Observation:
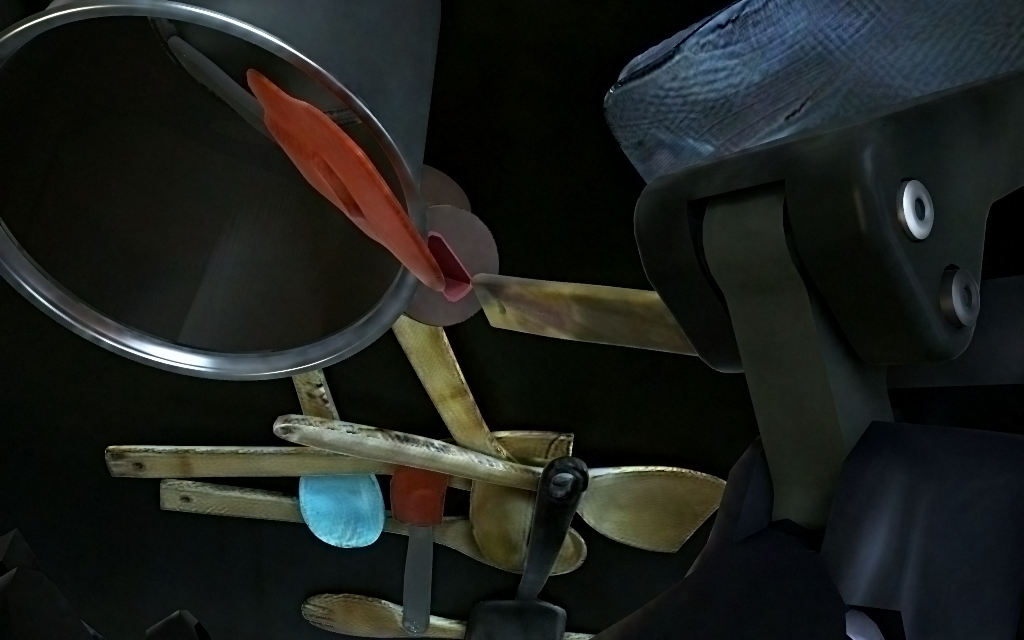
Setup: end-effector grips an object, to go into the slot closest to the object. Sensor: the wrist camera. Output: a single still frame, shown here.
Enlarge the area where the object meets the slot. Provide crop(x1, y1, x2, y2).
crop(360, 200, 580, 420)
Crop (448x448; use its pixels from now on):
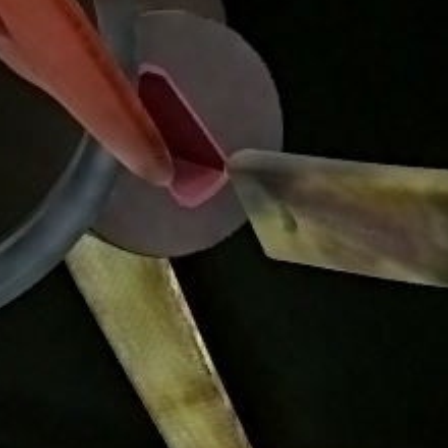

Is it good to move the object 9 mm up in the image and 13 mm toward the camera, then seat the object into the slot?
Not yet. Tilt the object's back end 5° down in the image, pivoting on its leading end. Roll it 11° counterclockwise, as seen from its back end. Then make that move, and guide it straight in.

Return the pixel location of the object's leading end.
(255, 203)

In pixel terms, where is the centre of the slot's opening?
(170, 135)

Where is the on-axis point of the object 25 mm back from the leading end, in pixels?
(307, 209)

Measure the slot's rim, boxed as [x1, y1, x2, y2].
[115, 73, 224, 198]

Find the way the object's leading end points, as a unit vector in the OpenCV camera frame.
[-0.43, -0.07, 0.90]

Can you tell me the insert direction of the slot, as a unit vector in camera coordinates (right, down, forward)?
[-0.42, -0.15, 0.89]

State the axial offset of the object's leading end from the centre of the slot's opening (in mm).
22

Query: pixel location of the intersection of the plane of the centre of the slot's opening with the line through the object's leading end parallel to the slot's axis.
(214, 190)

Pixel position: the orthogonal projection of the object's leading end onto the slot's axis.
(209, 145)

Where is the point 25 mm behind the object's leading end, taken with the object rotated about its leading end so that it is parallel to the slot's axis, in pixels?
(306, 219)
